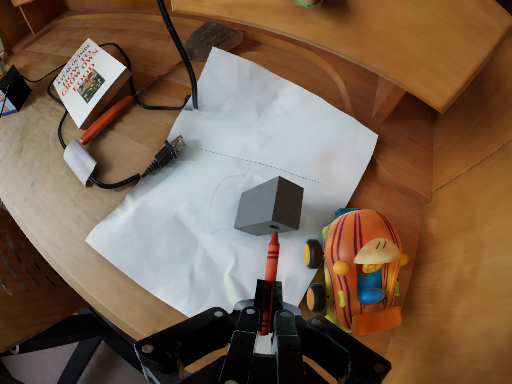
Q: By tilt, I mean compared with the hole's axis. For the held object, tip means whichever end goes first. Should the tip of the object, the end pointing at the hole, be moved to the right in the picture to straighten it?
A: Yes
